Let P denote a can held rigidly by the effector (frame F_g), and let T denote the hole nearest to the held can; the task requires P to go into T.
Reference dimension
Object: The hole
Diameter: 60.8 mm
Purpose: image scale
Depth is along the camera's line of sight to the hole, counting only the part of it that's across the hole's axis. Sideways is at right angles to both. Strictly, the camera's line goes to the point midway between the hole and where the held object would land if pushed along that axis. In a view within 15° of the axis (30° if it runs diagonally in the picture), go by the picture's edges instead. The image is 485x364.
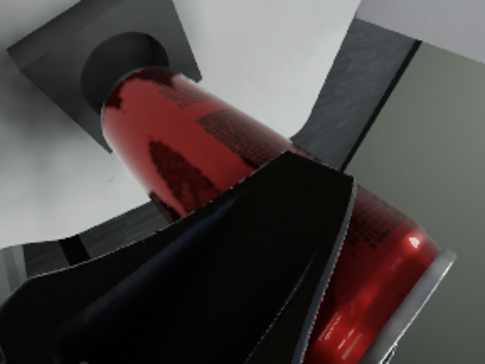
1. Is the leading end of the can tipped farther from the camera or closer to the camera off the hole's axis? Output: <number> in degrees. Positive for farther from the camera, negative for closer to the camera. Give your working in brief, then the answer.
Leading end at (145, 109)
50 mm back along its center line: (192, 151)
If it were straight, that would be at (197, 158)
The difference has a component of 7.9 px closer to the camera
At about 1.12 px/mm, that's 7.9 / 1.12 = 7.1 mm
Its back end leans asin(7.1 / 50) = 8° that way, so its leading end points farther from the camera
Answer: 8
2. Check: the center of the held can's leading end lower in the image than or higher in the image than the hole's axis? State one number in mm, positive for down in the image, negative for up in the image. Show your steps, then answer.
Leading end at (145, 109), hole at (129, 78)
Gap along the axis ≈ 28.3 mm
Pushed straight in, it lands at (123, 87)
Its miss has a component of 10.4 px down in the image
Scale that way ≈ 1.56 px/mm
Offset = 10.4 / 1.56 = 6.7 mm
Answer: 6.7
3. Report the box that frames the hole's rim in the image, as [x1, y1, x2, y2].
[80, 31, 169, 119]
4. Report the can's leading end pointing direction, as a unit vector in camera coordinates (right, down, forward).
[-0.60, -0.45, 0.66]
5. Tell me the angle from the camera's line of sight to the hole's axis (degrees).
38
